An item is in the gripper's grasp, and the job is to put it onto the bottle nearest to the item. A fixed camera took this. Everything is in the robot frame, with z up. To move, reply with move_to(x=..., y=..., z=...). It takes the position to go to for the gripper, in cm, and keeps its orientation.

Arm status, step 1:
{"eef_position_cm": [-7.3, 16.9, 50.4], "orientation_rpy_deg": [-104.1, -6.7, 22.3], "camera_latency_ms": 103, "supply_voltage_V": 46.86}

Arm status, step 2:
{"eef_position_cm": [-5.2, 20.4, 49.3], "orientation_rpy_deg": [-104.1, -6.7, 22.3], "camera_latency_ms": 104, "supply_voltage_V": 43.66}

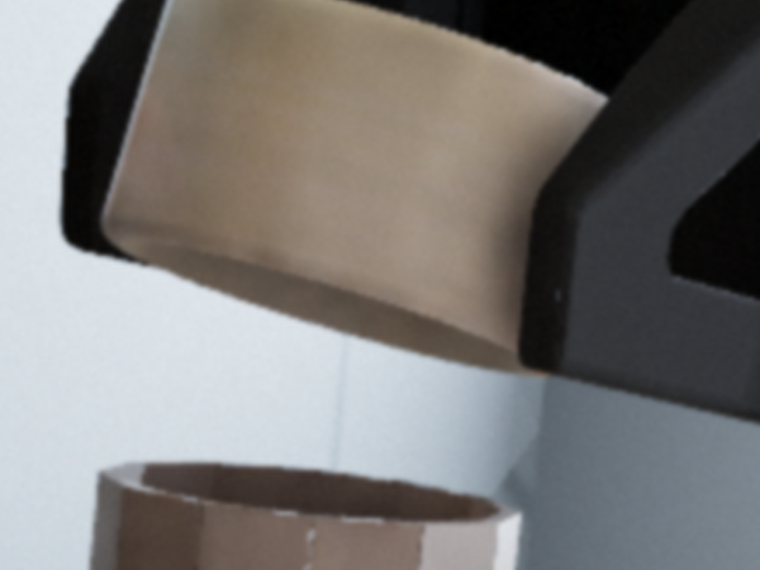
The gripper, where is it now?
[-5.2, 20.4, 49.3]
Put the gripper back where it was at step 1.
move_to(x=-7.3, y=16.9, z=50.4)
